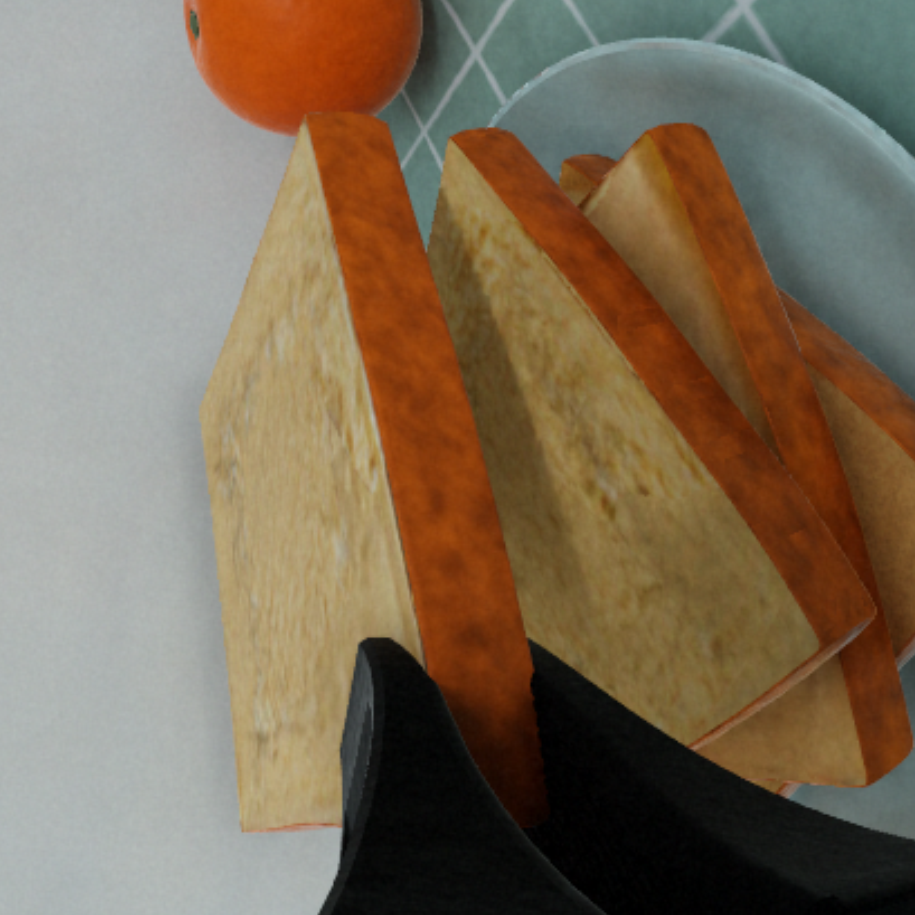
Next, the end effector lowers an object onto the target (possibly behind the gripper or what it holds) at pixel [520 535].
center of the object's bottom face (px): (348, 531)
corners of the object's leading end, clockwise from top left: (394, 102), (563, 816), (299, 826), (248, 408)
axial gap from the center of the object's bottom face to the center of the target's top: 0.0349 m
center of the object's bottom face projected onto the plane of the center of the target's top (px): (495, 485)
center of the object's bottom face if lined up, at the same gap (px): (372, 586)

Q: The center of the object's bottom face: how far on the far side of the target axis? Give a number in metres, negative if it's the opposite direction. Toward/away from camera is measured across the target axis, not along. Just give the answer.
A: 0.0036

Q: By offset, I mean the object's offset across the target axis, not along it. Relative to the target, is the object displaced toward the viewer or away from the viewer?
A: Away from the viewer

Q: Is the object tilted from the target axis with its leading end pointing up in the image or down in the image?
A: down

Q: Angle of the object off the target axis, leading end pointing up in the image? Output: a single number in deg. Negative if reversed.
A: -13.9

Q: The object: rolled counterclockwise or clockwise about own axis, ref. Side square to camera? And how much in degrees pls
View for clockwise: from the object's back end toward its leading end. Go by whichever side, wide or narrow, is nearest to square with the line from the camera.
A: 18.3° counterclockwise

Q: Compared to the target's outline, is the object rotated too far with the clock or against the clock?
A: with

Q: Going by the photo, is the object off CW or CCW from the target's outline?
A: It's off 14.6° CW.
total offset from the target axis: 0.0121 m
